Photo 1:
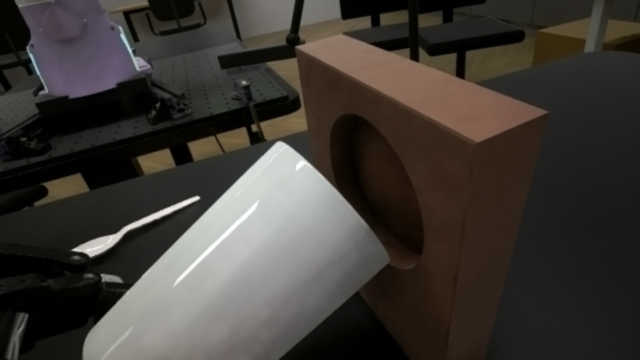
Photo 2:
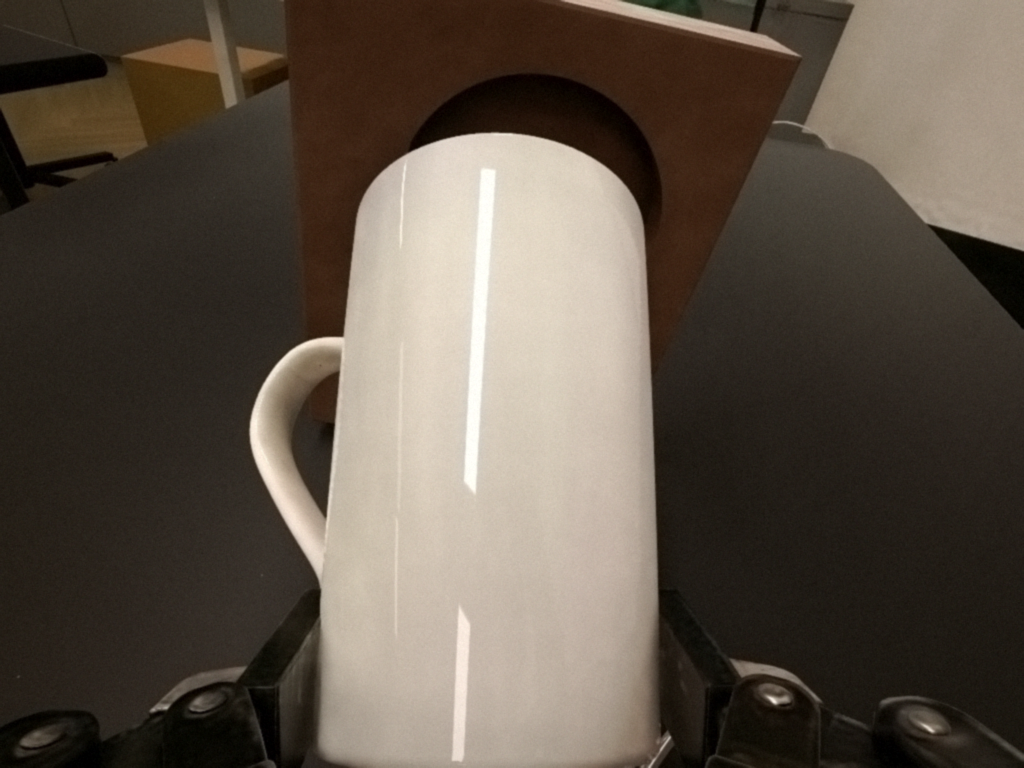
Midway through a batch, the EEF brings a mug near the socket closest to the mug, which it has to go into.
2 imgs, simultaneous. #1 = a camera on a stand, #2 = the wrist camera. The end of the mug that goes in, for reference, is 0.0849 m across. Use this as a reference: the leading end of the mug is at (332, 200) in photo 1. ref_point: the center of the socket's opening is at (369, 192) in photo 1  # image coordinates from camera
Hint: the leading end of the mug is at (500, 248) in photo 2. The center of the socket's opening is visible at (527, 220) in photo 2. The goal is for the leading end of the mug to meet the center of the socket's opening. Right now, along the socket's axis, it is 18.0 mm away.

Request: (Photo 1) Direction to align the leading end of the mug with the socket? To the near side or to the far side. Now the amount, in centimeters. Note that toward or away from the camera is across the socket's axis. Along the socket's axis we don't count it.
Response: Near side, 0.73 cm
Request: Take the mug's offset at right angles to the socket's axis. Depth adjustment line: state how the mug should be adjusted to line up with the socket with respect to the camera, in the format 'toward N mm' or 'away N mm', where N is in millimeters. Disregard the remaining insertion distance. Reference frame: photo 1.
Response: toward 7.3 mm
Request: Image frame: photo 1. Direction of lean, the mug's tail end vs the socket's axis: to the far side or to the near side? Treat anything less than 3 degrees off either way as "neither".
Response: Far side
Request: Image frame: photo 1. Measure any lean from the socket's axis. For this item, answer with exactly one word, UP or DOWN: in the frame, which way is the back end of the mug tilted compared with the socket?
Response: DOWN
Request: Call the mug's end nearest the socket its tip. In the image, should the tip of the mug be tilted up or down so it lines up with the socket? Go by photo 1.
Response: down
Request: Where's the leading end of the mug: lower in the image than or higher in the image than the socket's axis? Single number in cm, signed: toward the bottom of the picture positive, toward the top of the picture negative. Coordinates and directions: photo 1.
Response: -0.38
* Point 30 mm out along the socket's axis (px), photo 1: (319, 214)
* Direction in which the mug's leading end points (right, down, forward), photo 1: [0.73, -0.67, 0.13]
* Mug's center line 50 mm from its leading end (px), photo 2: (496, 397)
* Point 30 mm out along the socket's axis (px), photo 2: (527, 266)
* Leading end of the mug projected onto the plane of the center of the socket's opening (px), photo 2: (502, 222)
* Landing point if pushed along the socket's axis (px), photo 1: (361, 188)
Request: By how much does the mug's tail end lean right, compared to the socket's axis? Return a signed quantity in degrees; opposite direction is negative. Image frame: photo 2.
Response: 1.5
